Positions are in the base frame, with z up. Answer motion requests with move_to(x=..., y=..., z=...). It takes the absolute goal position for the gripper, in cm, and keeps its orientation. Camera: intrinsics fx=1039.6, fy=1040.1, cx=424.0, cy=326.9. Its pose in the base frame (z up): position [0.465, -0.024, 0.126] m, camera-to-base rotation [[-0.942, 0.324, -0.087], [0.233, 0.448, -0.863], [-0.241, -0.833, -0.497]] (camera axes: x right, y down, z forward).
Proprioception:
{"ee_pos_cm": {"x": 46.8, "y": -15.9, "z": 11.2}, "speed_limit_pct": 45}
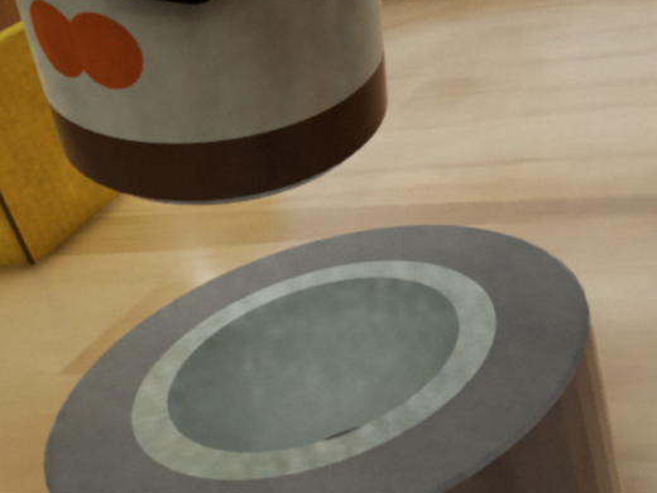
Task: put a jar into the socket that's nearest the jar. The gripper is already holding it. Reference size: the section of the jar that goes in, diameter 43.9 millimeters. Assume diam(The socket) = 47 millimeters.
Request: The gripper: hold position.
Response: move_to(x=46.8, y=-15.9, z=11.2)

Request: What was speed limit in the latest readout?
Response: 45%

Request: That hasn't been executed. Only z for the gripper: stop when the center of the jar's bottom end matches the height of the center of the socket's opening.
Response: move_to(x=46.8, y=-15.9, z=7.3)
